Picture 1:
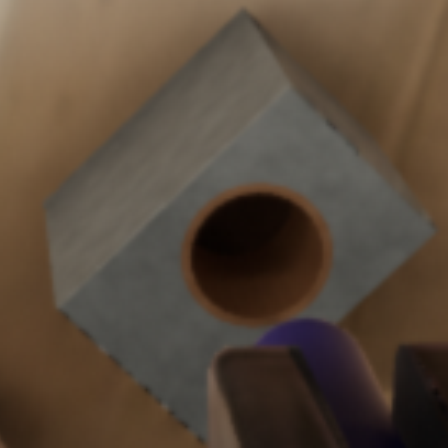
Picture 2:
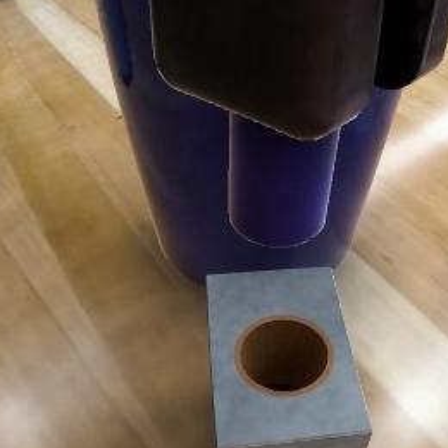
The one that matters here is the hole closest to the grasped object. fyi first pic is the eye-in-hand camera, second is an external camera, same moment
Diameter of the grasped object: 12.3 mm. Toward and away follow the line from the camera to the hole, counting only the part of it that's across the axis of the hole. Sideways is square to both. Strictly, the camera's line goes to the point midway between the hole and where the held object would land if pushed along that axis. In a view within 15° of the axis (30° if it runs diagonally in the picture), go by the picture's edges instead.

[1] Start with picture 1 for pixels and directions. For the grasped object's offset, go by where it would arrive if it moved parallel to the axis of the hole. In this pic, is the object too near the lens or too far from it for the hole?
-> Too far
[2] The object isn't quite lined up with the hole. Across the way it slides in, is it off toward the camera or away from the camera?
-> away
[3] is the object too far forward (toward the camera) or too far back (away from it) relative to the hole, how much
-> too far back, 2.0 mm
